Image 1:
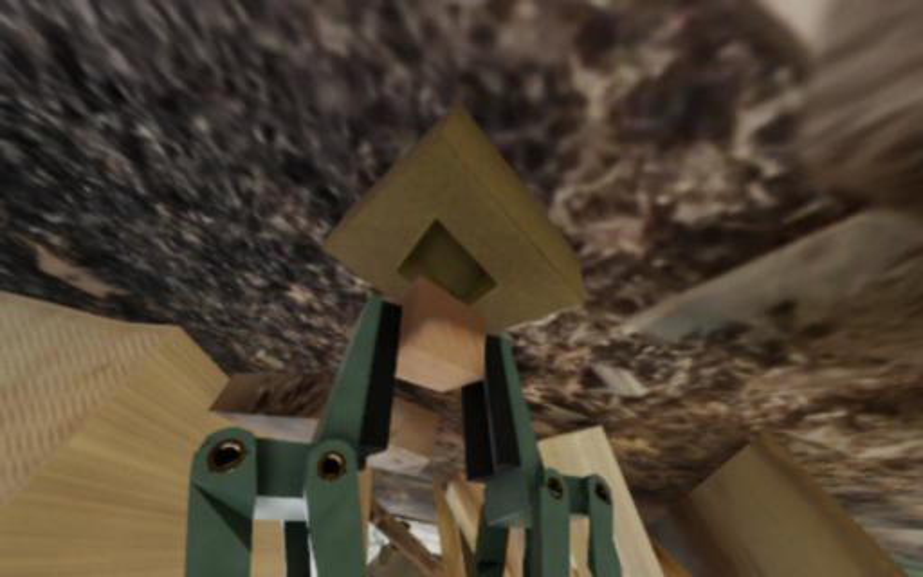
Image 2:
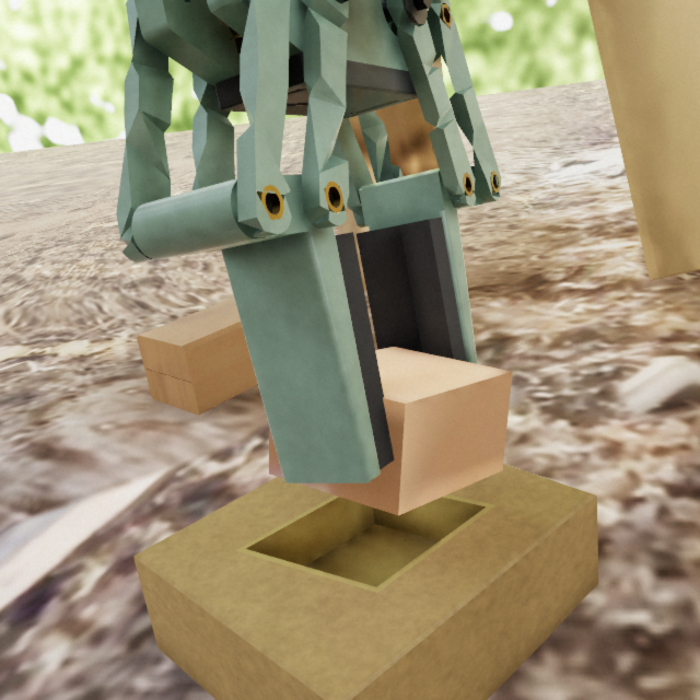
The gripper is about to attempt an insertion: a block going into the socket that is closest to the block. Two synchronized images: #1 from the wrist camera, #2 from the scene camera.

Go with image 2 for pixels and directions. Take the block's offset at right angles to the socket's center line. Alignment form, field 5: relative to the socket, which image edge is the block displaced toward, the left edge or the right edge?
Right edge
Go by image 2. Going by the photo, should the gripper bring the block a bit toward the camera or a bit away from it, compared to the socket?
A bit away from the camera, 2 mm.
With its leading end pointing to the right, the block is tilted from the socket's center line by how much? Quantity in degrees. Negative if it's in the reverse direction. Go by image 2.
-10
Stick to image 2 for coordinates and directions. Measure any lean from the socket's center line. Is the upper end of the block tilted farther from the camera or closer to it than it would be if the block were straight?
farther
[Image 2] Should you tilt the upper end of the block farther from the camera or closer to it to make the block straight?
closer
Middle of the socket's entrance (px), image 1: (446, 276)
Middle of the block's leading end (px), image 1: (436, 313)
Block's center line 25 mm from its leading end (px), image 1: (428, 370)
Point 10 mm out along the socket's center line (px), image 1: (442, 292)
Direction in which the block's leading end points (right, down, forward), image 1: [0.09, -0.84, 0.53]
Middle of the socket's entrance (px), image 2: (366, 527)
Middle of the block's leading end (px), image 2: (387, 472)
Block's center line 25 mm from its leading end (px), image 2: (393, 375)
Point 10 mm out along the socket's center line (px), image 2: (362, 493)
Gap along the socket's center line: 16 mm
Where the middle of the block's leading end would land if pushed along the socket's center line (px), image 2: (394, 527)
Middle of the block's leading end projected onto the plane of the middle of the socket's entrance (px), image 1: (444, 286)
